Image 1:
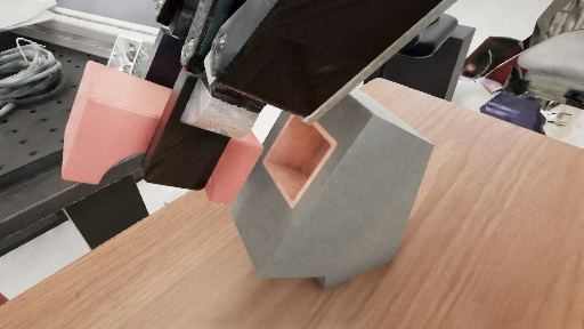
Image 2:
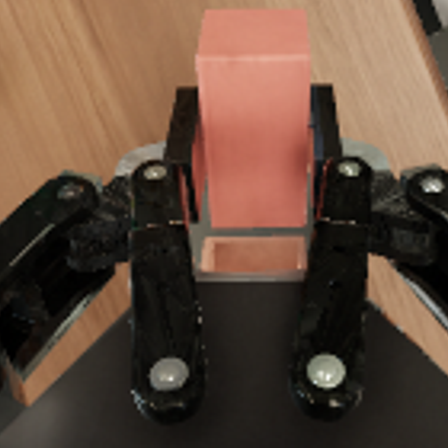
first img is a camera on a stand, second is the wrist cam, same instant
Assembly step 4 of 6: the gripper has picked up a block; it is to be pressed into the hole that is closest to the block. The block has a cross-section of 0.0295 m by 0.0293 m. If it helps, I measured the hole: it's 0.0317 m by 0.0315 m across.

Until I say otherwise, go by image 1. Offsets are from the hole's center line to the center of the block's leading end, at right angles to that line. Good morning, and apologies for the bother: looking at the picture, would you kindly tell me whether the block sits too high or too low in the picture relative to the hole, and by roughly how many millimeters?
Too low, by 9 mm
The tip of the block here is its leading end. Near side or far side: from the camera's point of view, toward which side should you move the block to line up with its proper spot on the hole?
Near side
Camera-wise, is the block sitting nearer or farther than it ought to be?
farther
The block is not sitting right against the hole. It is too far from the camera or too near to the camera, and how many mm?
Too far from the camera, by 7 mm.
